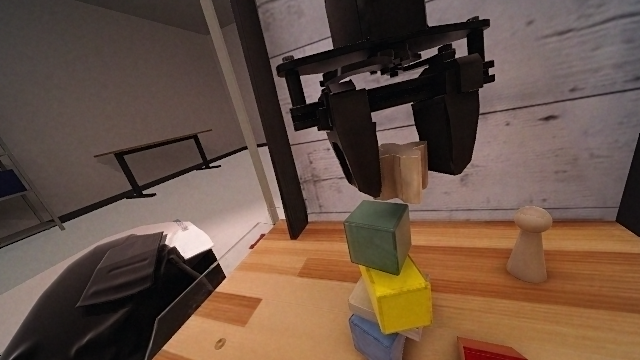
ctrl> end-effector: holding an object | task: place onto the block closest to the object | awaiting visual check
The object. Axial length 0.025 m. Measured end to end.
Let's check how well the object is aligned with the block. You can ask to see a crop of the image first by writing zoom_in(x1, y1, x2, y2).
zoom_in(290, 70, 490, 270)
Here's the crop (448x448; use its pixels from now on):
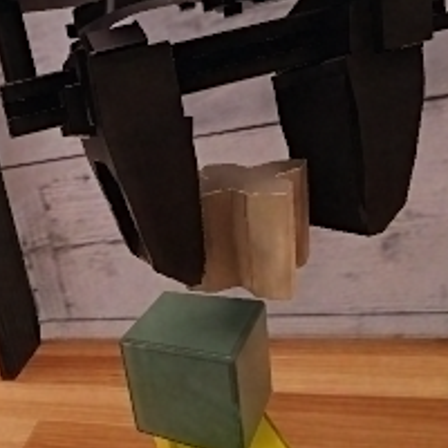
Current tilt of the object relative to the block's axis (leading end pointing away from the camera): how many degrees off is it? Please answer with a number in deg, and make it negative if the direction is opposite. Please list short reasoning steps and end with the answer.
Leading end at (248, 272)
20 mm back along its center line: (241, 197)
If it were straight, that would be at (240, 196)
The difference has a component of 1.0 px toward the camera
At about 1.23 px/mm, that's 1.0 / 1.23 = 0.8 mm
Its upper end leans asin(0.8 / 20) = 2° that way, so its leading end points away from the camera
=> +2
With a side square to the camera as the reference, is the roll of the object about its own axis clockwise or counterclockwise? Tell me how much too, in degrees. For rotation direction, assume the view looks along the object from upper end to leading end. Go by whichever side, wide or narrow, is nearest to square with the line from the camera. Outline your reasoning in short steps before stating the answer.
Across its leading end, its midline runs from (200, 268) to (302, 275)
Square to the camera, that would run from (198, 275) to (302, 269)
So it's rolled about 16° clockwise
=> clockwise, 16 deg
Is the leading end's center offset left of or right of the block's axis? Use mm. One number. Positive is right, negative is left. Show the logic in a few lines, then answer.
Leading end at (248, 272), block at (192, 318)
Gap along the axis ≈ 9.5 mm
Pushed straight on, it lands at (251, 305)
Its miss has a component of 60.6 px right
Scale that way ≈ 4.06 px/mm
Offset = 60.6 / 4.06 = 14.9 mm
=> +14.9
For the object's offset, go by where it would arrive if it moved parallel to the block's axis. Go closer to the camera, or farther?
Closer.
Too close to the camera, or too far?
Too far.
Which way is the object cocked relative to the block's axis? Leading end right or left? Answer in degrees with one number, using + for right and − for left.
0
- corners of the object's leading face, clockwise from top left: (215, 249), (310, 253), (291, 302), (183, 291)
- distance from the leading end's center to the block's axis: 15.6 mm
